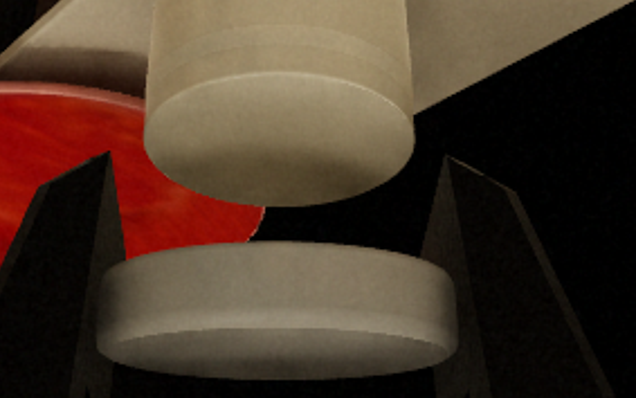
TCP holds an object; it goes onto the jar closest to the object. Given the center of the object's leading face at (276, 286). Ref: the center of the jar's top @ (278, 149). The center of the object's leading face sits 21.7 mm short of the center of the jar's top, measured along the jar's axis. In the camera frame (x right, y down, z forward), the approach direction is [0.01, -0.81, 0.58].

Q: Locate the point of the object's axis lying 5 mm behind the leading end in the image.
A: (276, 326)
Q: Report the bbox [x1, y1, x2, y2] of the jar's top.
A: [145, 75, 415, 207]
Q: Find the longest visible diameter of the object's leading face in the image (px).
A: 353 px
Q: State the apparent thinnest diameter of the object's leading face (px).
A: 78 px
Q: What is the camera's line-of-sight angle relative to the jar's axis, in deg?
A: 61°
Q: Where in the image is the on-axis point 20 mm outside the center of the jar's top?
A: (277, 282)
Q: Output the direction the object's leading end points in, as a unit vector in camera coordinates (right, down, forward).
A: [0.01, -0.89, 0.45]
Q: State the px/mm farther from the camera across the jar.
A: 3.4
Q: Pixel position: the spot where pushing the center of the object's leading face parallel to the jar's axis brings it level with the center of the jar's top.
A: (277, 138)
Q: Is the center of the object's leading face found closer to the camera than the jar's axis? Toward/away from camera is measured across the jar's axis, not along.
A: yes
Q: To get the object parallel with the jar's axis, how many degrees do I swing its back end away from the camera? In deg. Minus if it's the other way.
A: -9
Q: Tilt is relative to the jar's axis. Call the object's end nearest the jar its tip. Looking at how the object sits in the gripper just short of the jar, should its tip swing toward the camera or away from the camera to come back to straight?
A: Its tip should swing 9° away from the camera.
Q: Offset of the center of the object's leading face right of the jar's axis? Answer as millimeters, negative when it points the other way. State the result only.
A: 0
